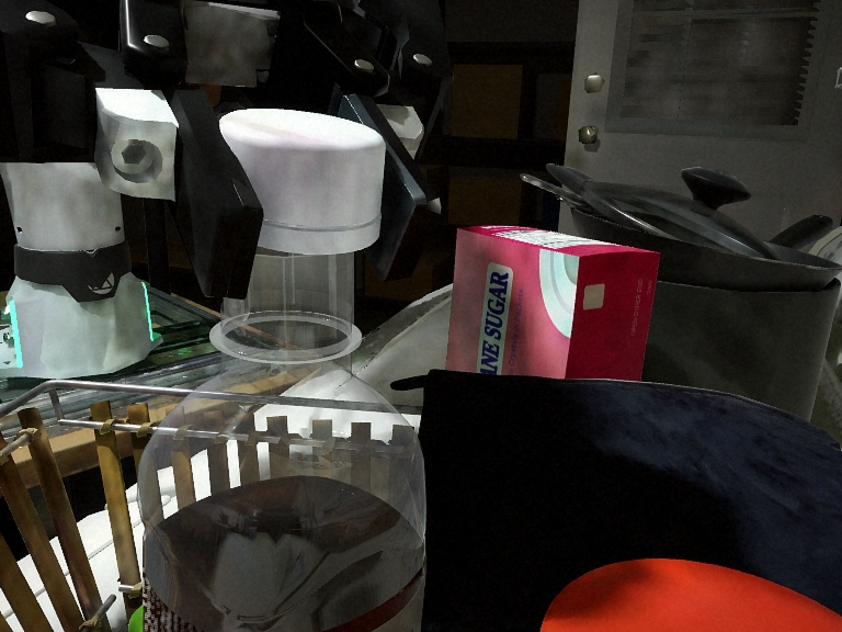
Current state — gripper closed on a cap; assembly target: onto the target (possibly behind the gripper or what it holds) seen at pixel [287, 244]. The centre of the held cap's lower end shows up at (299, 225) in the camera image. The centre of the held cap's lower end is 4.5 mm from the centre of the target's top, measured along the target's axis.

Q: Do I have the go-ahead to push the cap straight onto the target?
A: Not yet. Swing the cap's back end 5° left and 11° away from the camera, pivoting on its lower end. Move the cap 2.3 mm left and 2.8 mm away from the camera. Then push it straight on.
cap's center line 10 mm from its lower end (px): (302, 175)
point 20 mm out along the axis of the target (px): (285, 143)
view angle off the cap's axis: 70°
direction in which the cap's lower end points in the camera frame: [-0.15, 0.89, 0.44]
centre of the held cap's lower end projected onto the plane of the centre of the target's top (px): (299, 247)
